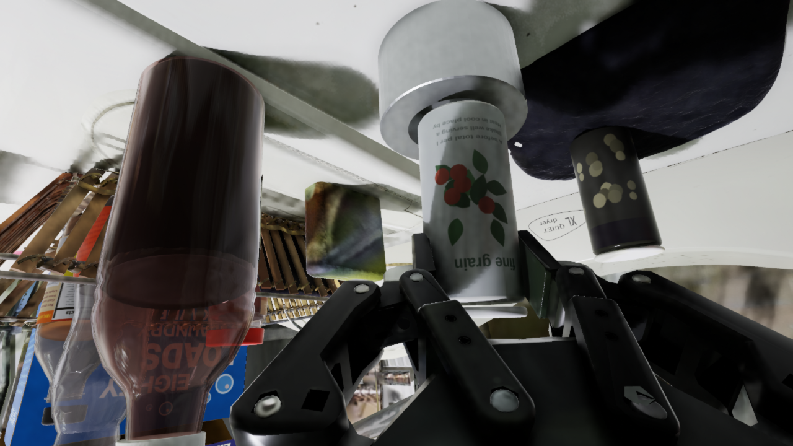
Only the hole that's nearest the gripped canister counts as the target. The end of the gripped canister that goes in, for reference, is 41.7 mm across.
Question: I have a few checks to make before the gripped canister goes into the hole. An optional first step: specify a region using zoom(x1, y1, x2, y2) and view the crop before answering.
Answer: zoom(280, 0, 670, 390)
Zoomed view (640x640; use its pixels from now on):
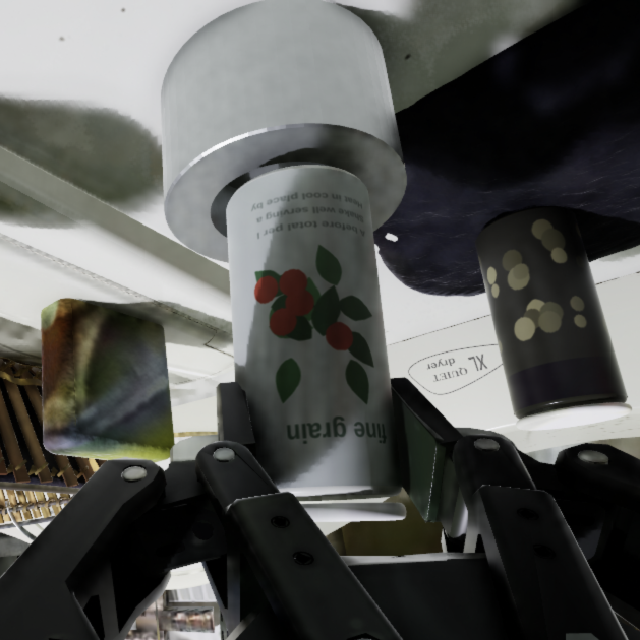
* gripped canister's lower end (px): (295, 200)
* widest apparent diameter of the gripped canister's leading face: 140 px
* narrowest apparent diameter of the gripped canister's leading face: 68 px
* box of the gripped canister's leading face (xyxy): [227, 162, 366, 231]
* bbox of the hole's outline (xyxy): [210, 161, 357, 246]
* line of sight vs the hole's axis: 57 deg
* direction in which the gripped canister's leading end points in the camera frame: [-0.02, -0.97, 0.24]
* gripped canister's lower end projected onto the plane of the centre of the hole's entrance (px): (294, 190)
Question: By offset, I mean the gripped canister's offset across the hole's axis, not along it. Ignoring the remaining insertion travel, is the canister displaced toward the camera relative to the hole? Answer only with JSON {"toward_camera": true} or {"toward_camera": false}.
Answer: {"toward_camera": true}
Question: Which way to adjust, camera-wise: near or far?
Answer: Far.
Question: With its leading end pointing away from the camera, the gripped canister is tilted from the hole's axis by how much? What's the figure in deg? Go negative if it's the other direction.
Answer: -5
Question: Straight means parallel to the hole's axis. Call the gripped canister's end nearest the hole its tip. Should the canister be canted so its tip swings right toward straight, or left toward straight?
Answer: Left
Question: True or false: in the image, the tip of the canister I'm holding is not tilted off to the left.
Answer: True
